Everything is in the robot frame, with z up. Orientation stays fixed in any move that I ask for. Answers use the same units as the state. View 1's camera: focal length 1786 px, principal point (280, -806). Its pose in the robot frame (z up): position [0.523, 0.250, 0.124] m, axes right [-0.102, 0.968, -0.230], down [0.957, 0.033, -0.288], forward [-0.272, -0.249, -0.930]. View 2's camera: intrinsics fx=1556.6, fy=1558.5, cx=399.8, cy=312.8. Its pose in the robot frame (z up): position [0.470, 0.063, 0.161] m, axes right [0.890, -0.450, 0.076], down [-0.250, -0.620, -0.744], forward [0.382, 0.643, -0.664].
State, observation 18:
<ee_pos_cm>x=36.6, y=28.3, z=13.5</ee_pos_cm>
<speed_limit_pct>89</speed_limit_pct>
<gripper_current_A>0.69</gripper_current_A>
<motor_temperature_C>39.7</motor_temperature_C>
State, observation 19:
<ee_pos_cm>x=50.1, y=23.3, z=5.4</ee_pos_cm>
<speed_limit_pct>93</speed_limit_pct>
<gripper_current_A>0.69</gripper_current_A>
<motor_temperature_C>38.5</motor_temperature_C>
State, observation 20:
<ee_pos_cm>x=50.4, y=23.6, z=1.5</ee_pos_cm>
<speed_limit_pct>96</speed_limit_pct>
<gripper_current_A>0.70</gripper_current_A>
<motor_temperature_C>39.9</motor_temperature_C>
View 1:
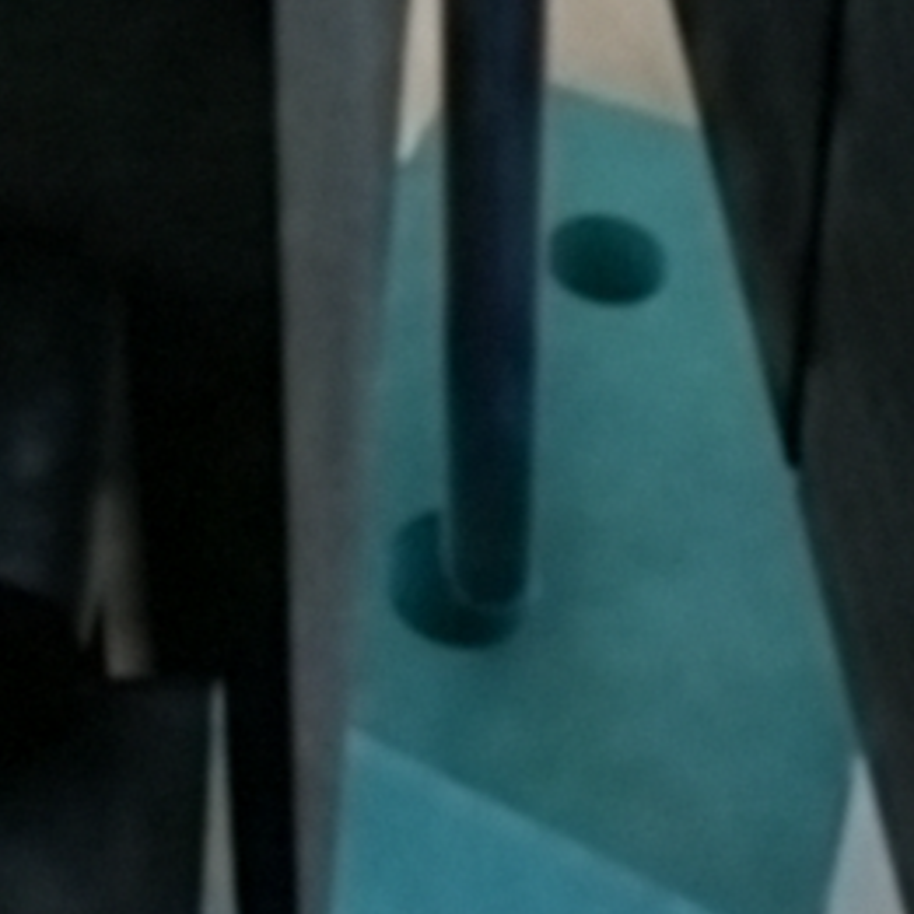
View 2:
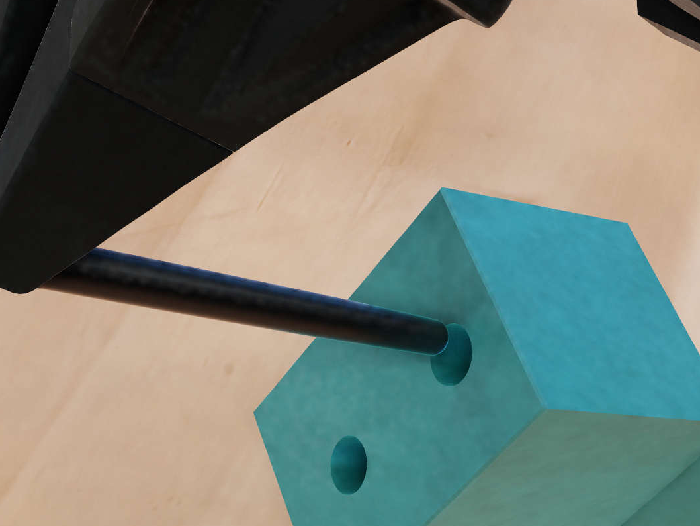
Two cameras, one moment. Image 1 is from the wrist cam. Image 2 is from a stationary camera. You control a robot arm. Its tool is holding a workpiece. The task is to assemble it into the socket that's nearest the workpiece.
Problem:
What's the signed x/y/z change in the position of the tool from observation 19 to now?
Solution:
x=0.3, y=0.3, z=-3.9
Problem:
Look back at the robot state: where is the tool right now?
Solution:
x=50.4, y=23.6, z=1.5
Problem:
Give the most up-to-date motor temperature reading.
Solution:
39.9 C
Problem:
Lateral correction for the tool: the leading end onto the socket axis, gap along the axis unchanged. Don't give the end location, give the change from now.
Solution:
x=-0.1, y=-0.2, z=-0.1
